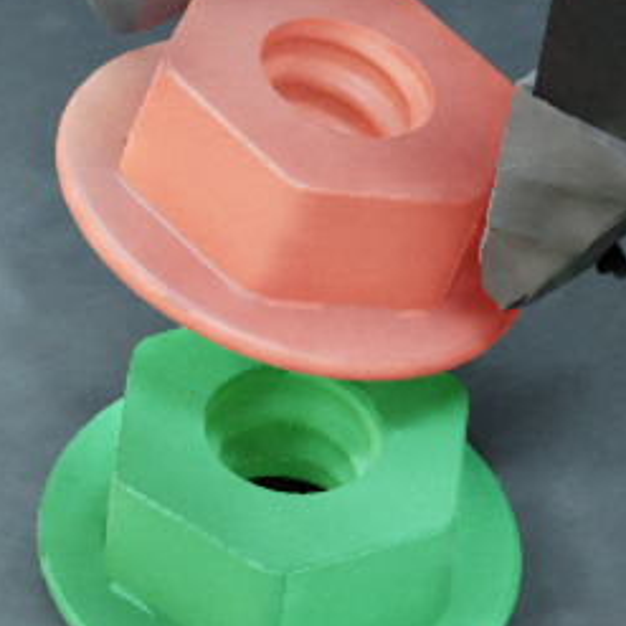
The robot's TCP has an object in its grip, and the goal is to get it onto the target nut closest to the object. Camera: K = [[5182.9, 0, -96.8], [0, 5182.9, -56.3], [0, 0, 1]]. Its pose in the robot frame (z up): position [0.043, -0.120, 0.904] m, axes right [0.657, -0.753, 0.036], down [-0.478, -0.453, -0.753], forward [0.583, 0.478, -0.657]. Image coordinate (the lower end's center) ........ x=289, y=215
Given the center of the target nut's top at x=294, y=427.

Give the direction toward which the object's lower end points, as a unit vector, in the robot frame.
[-0.20, 0.13, -0.97]

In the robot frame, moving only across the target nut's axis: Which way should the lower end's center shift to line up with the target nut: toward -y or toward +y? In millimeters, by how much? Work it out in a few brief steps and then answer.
Move to the right ≈ 2.1 mm, along [0.55, -0.84, 0.00]
Move further from the camera ≈ -9.9 mm, along [0.84, 0.55, 0.00]
y: 2.1 × -0.84 + -9.9 × 0.55 = -7.2 mm
So: -y, 7.2 mm

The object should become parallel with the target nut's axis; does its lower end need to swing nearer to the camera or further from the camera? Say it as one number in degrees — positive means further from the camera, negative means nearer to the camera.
+6

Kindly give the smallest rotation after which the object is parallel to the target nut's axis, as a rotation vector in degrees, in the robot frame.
[-8, -12, 0]

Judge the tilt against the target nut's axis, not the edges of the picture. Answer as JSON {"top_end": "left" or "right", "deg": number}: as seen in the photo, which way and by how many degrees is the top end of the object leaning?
{"top_end": "right", "deg": 13}

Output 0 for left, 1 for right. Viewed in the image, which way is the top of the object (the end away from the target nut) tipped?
1

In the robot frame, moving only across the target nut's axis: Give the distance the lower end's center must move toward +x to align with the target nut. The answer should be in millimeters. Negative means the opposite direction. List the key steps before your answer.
Move to the right ≈ 2.1 mm, along [0.55, -0.84, 0.00]
Move further from the camera ≈ -9.9 mm, along [0.84, 0.55, 0.00]
x: 2.1 × 0.55 + -9.9 × 0.84 = -7.2 mm
So: -7.2

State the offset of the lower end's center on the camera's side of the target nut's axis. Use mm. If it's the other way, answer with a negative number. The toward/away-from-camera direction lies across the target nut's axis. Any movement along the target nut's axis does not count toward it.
-9.9

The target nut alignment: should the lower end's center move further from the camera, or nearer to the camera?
nearer

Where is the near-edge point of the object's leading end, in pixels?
x=275, y=373

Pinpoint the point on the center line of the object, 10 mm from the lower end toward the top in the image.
x=334, y=108

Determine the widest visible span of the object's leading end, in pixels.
494 px

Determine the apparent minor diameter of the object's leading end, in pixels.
294 px

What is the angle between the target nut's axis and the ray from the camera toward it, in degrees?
44°

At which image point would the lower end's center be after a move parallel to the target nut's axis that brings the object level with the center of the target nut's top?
x=276, y=323

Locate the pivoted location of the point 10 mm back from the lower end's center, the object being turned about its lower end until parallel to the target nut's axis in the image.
x=301, y=110
